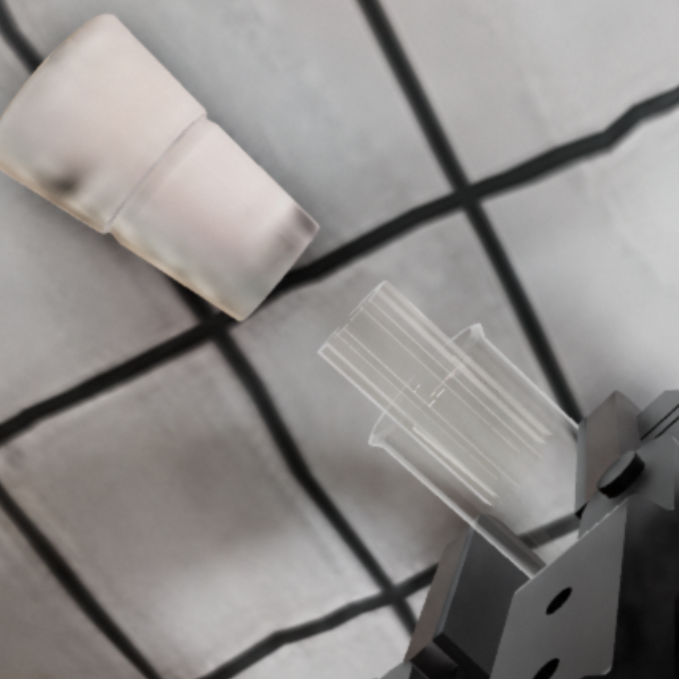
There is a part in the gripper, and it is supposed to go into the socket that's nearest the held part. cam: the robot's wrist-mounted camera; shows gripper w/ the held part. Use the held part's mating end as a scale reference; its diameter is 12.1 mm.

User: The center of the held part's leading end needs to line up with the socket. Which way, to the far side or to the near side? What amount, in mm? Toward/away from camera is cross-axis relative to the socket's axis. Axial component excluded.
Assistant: Can't tell exactly from this view: probably between 15.0 mm to the near side and 0.0 mm. A closer look or another angle would help.
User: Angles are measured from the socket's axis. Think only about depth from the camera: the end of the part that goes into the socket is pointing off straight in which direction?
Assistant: Away from the camera
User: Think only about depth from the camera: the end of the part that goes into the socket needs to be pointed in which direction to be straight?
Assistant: Toward the camera
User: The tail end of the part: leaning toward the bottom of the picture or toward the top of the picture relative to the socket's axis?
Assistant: down
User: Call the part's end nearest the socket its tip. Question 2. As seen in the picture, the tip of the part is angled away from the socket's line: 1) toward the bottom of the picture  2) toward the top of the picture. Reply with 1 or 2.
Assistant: 2
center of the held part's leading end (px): (351, 316)
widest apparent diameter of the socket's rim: 111 px
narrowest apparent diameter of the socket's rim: 6 px
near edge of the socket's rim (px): (283, 277)
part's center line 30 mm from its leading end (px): (522, 472)
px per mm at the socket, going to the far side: 0.4
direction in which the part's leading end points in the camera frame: [-0.71, -0.66, -0.23]
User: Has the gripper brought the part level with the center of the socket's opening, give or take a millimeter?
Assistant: no
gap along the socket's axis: 10.0 mm
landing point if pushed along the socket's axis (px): (287, 264)
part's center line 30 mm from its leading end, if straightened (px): (527, 459)
